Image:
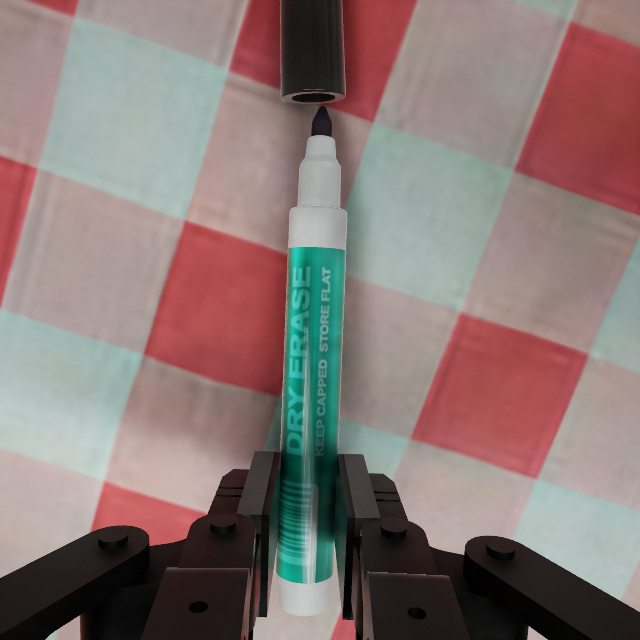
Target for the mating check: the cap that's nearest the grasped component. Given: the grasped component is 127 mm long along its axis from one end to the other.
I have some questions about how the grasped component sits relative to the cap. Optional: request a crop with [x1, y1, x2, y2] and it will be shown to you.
[250, 60, 390, 200]
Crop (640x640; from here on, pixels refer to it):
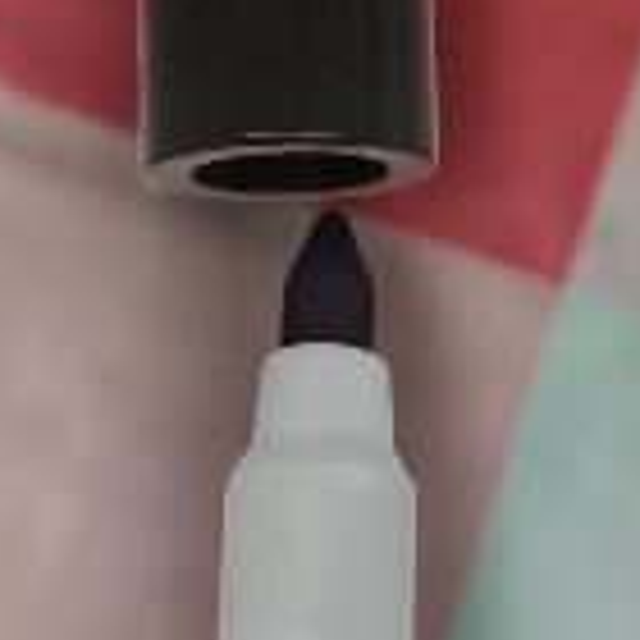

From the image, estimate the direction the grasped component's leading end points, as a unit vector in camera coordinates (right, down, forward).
[0.04, -1.00, -0.02]

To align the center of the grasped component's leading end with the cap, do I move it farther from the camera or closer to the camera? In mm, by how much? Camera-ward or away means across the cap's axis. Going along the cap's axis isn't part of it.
0.0 mm

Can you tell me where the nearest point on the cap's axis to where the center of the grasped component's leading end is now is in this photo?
(291, 214)

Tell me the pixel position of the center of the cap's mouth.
(290, 173)

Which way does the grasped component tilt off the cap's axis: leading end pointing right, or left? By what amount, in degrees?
Right, 3°

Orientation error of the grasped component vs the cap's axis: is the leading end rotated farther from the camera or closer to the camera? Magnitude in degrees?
Farther, 9°

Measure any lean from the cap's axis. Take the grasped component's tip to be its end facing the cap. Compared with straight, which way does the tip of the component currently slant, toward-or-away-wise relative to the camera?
Away from the camera

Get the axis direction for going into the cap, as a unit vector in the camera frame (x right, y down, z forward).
[-0.02, -0.98, -0.17]

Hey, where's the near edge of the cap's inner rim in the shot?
(288, 153)

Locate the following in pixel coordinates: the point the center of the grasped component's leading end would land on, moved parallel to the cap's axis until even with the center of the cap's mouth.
(331, 172)

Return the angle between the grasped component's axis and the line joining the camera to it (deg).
71°

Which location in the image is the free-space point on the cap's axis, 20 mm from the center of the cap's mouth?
(298, 545)

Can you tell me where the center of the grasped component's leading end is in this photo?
(332, 213)
